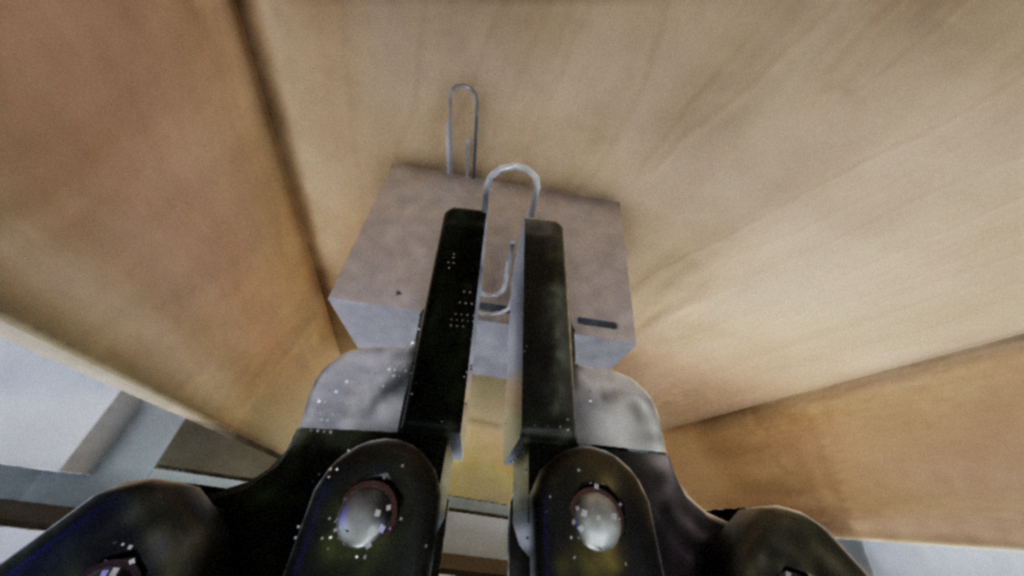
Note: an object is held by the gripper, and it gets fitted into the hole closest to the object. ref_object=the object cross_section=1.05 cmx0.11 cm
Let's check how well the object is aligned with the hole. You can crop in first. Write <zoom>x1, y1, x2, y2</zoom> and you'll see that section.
<zoom>420, 220, 560, 360</zoom>
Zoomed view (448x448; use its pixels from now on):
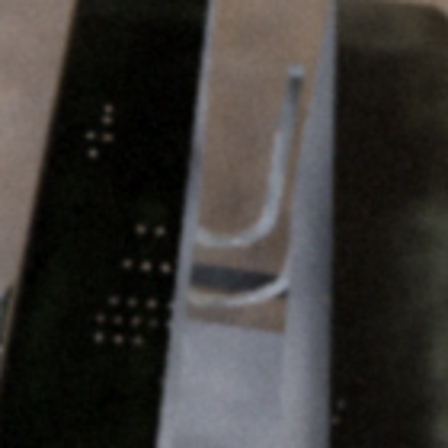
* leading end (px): (227,304)
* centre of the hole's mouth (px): (253,282)
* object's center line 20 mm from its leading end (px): (245,172)
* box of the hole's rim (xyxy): [188, 264, 319, 301]
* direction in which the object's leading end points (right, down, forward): [-0.11, 0.52, 0.85]
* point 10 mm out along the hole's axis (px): (266,219)
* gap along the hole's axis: 1.8 mm
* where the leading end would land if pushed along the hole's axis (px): (225,314)
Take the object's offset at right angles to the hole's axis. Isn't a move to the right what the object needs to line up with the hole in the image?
Yes
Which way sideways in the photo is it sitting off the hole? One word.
left
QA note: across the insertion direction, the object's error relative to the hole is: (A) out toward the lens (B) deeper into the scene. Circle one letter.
A
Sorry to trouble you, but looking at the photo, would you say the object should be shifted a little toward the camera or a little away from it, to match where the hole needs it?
away
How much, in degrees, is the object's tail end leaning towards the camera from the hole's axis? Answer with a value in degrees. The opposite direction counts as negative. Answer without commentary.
2
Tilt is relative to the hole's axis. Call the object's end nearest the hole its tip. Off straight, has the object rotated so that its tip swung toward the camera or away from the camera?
Away from the camera
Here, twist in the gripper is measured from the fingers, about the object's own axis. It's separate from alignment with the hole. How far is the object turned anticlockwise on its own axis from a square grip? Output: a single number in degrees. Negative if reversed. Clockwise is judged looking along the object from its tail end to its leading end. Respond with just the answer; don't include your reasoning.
8
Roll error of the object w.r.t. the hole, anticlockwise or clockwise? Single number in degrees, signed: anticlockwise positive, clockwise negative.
12
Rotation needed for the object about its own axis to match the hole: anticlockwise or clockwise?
clockwise
